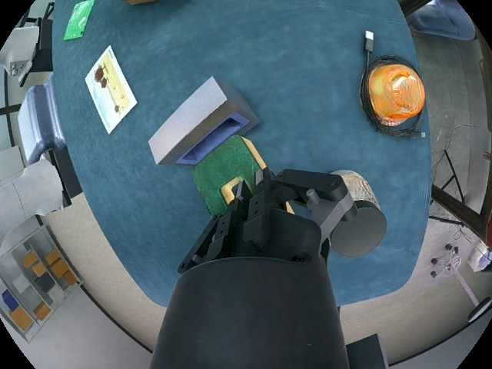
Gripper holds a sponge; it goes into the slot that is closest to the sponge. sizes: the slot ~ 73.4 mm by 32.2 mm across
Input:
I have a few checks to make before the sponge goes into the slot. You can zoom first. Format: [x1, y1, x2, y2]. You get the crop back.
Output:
[150, 90, 280, 220]
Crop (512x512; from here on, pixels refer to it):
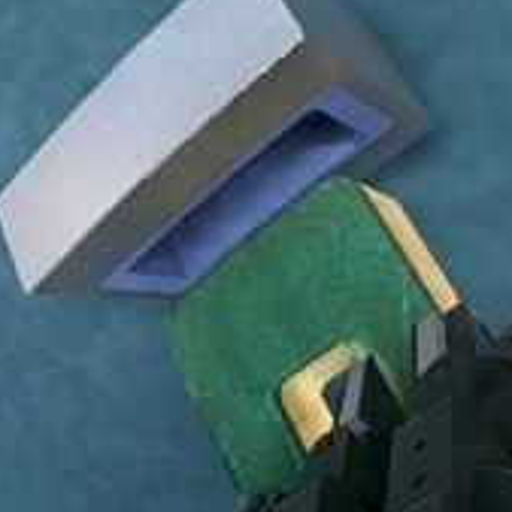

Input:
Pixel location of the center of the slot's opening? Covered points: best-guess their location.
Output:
[244, 203]

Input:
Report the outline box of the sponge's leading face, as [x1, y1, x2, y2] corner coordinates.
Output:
[159, 168, 381, 319]

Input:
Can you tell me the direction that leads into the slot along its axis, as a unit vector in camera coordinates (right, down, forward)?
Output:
[-0.47, -0.86, 0.18]

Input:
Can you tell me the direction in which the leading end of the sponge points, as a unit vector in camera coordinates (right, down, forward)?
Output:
[-0.48, -0.85, 0.22]

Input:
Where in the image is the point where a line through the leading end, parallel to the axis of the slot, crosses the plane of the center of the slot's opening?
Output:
[248, 210]

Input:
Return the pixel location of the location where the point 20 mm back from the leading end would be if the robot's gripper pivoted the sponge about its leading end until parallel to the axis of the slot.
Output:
[301, 311]

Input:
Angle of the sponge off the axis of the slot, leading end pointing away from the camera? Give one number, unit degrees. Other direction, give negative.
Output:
+3

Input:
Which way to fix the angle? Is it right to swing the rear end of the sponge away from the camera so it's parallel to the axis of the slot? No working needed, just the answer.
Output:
yes

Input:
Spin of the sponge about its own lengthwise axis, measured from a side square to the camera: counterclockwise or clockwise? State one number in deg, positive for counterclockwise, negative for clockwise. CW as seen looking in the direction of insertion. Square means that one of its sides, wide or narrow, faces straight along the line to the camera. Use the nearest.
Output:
+24

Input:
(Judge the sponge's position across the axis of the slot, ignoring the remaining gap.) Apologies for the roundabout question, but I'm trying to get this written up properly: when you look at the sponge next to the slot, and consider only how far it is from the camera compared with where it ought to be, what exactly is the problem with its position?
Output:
It's too far from the camera

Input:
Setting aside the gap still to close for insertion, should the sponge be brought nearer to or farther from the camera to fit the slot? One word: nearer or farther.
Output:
nearer
